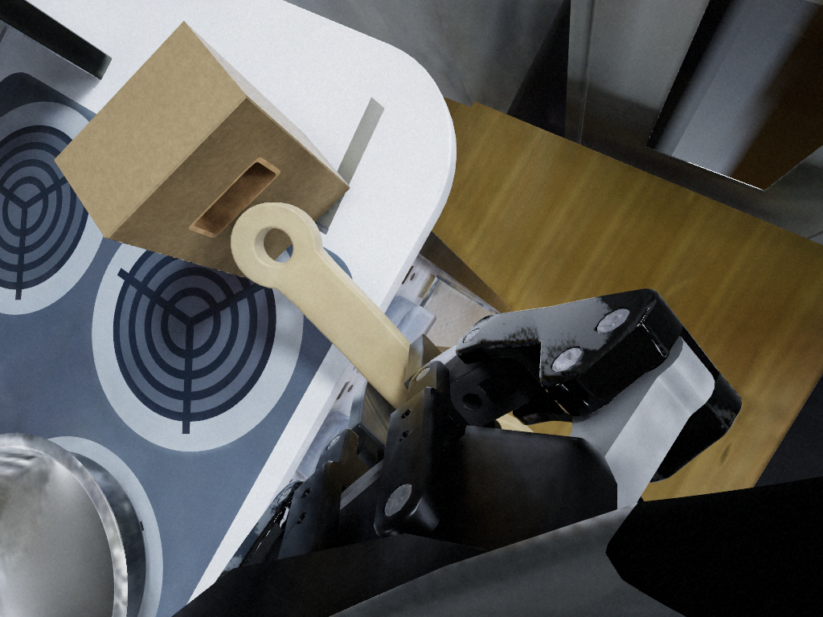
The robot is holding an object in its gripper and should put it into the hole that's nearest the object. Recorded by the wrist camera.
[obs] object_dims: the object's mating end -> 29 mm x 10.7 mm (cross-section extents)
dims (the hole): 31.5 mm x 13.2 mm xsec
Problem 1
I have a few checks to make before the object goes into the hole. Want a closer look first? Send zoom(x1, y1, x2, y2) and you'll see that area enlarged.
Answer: zoom(110, 90, 500, 480)
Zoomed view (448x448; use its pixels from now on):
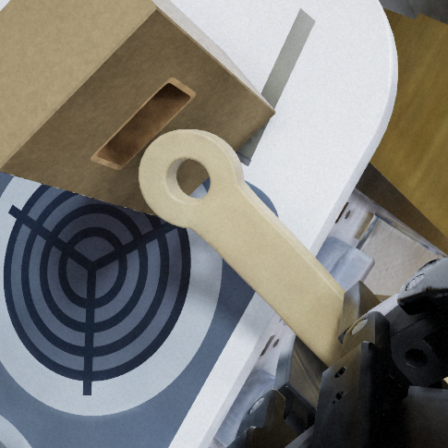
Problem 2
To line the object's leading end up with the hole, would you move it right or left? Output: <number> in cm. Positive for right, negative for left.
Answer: 0.01
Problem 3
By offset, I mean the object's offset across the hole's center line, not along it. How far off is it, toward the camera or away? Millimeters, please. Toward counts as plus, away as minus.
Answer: +1.5 mm
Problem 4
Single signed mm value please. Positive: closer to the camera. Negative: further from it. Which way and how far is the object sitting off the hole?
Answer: 1.5
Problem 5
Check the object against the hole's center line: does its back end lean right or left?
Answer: Right
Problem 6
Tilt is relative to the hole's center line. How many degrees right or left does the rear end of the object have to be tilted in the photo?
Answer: 7° left.
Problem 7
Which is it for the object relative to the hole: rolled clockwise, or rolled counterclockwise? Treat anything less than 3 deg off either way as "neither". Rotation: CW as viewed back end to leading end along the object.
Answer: neither
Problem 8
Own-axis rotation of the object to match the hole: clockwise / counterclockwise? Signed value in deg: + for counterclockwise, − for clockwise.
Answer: -1
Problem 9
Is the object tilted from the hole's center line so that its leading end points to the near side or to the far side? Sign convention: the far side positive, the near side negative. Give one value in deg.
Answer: -21
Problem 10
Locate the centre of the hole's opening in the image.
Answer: (144, 125)
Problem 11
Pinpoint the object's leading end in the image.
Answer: (156, 142)
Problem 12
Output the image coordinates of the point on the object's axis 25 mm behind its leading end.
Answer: (216, 204)
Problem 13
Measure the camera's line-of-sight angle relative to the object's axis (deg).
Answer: 78
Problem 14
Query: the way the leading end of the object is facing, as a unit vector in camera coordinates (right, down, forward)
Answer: [-0.68, -0.72, -0.13]
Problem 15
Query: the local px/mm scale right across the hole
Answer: 3.3
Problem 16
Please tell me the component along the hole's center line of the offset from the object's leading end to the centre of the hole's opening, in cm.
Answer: 0.81
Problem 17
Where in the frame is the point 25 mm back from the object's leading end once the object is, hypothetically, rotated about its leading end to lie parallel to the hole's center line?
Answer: (203, 203)
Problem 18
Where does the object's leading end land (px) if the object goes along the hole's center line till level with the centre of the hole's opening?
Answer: (142, 123)
